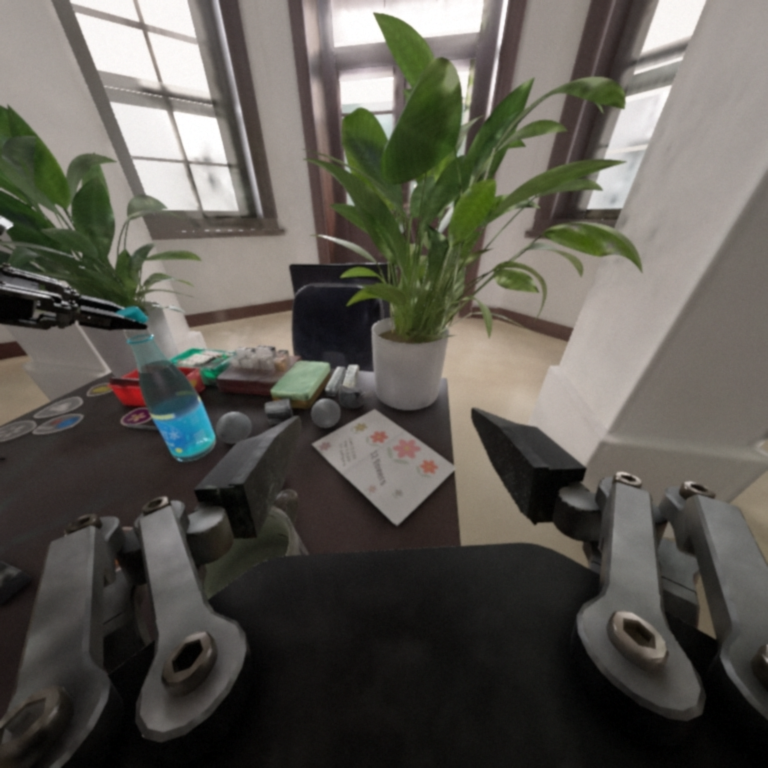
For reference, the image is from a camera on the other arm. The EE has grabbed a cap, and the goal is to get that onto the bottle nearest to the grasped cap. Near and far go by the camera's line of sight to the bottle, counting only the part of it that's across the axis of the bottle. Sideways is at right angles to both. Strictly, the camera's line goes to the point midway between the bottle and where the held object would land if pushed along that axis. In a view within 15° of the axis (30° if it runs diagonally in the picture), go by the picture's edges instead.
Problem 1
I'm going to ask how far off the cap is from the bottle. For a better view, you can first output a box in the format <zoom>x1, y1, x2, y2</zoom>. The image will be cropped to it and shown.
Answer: <zoom>80, 270, 180, 370</zoom>
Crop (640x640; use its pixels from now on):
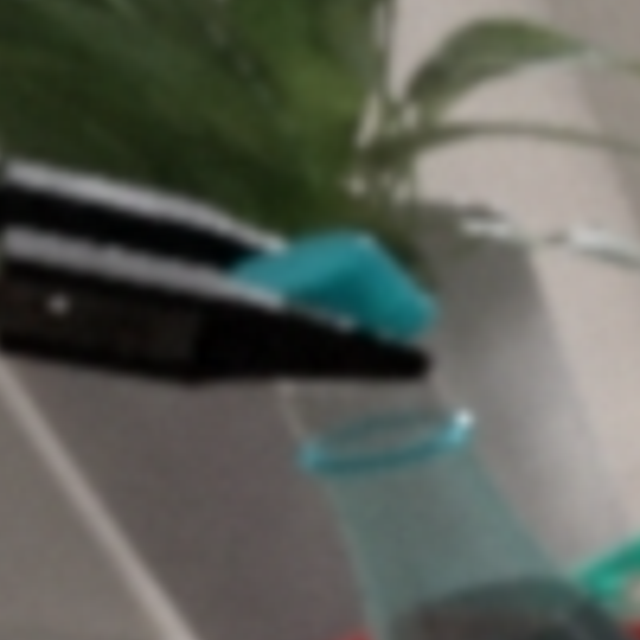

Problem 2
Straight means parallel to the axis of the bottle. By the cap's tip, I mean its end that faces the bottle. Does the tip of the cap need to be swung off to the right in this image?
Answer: No.

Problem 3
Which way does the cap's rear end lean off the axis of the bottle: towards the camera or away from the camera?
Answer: towards

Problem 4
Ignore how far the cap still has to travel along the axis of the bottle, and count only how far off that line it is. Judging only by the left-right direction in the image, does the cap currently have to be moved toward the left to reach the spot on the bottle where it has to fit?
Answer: Yes

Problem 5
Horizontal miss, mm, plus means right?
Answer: 3 mm
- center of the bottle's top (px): (350, 371)
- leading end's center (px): (353, 341)
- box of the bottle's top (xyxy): [276, 351, 421, 392]
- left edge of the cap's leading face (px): (265, 376)
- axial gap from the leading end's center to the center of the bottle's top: 6 mm
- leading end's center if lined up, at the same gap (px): (335, 343)
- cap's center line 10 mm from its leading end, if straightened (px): (328, 294)
